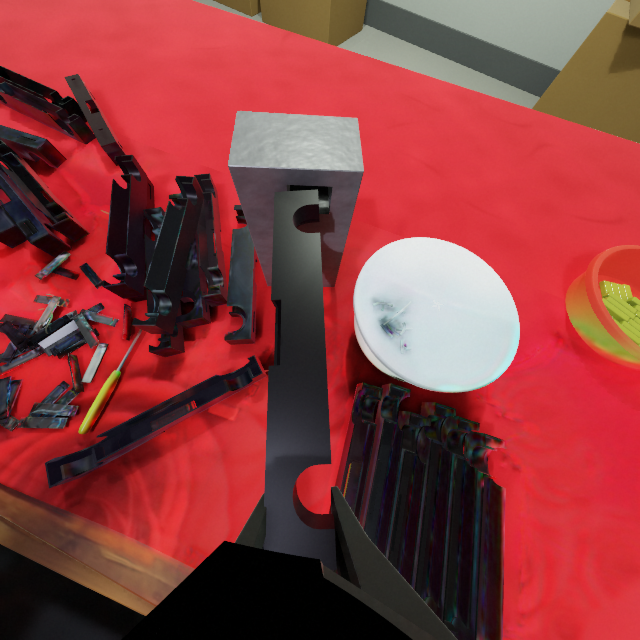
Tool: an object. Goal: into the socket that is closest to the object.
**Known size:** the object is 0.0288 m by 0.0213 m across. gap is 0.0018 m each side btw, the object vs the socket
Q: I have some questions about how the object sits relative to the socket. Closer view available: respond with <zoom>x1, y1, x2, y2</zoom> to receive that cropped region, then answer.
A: <zoom>190, 100, 430, 340</zoom>
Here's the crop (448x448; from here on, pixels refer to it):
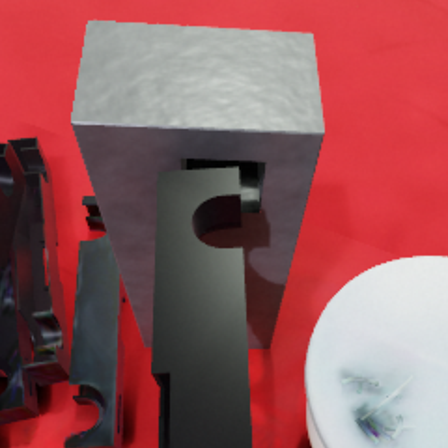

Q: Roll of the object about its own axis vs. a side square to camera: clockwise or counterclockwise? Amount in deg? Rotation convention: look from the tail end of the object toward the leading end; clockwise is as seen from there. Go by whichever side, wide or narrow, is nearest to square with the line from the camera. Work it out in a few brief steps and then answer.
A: Across its leading end, its midline runs from (164, 195) to (240, 191)
Square to the camera, that would run from (163, 192) to (240, 195)
So it's rolled about 6° counterclockwise
So: counterclockwise, 6°

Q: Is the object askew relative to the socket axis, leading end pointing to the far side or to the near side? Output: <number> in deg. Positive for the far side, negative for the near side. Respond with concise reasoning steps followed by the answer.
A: If it were straight, the object would be seen about 43° from end-on
It's seen about 44° from end-on
Its tail end leans 44 - 43 = 1° to the far side, so its leading end points to the near side
So: -1

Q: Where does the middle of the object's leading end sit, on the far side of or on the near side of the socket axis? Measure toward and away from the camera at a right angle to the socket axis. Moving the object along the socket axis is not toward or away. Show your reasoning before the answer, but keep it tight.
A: Leading end at (202, 193), socket at (222, 187)
Gap along the axis ≈ 11.4 mm
Pushed straight in, it lands at (202, 171)
Its miss has a component of 15.5 px to the near side
Scale that way ≈ 2.16 px/mm
Offset = 15.5 / 2.16 = 7.2 mm
So: near side

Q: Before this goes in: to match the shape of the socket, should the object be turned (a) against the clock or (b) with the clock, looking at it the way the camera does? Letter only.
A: b

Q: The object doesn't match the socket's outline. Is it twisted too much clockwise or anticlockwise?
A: anticlockwise

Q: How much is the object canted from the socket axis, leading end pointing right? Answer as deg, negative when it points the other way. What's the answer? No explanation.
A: -1

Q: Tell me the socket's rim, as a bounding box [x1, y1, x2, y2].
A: [180, 158, 266, 213]

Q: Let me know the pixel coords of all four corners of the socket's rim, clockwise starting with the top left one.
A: (180, 158), (266, 161), (259, 213), (184, 210)

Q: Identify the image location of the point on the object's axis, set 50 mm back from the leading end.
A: (203, 308)

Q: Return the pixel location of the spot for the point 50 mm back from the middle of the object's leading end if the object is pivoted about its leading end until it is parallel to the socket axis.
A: (199, 306)

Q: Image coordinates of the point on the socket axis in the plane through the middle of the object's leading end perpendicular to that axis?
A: (222, 209)
